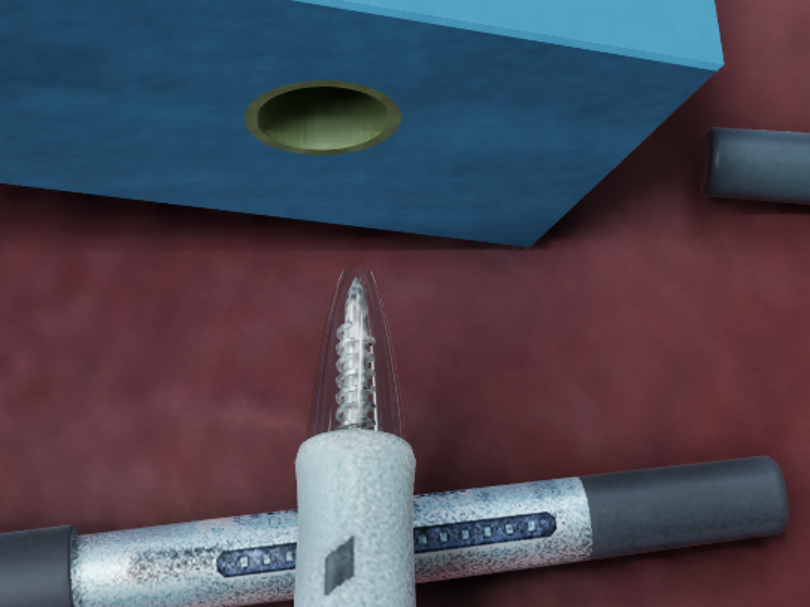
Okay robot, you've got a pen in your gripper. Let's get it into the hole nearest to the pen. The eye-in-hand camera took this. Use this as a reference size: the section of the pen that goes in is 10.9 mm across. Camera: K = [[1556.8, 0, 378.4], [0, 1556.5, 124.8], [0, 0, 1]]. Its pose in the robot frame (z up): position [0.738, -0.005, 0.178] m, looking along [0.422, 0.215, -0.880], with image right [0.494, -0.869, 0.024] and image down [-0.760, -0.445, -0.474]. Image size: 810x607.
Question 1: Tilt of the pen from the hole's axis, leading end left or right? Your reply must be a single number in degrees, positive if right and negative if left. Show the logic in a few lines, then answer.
Leading end at (356, 270)
20 mm back along its center line: (355, 476)
If it were straight, that would be at (360, 476)
The difference has a component of 4.7 px left
At about 11.19 px/mm, that's 4.7 / 11.19 = 0.4 mm
Its tail end leans asin(0.4 / 20) = 1° that way, so its leading end points right
So: 1
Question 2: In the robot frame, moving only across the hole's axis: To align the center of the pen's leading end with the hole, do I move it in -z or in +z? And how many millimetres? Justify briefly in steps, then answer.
Move right ≈ -3.0 mm, along [0.52, -0.86, 0.01]
Move away from the camera ≈ 5.6 mm, along [0.00, -0.01, -1.00]
z: -3.0 × 0.01 + 5.6 × -1.0 = -5.6 mm
So: -z, 5.6 mm
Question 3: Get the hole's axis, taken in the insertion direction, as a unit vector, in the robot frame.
[0.86, 0.52, 0.00]
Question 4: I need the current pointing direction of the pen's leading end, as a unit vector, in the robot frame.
[0.87, 0.50, -0.01]
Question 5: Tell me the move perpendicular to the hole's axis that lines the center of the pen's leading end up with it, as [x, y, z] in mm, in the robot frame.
[-1.5, 2.6, -5.6]
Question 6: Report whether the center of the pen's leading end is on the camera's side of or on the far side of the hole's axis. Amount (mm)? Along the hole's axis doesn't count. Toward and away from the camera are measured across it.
Camera's side, 5.6 mm
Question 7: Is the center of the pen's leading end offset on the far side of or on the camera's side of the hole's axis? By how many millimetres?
Camera's side, 5.6 mm
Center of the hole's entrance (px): (323, 119)
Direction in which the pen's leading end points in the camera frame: [-0.01, -0.88, 0.48]
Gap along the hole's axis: 19.5 mm
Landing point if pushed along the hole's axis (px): (352, 92)
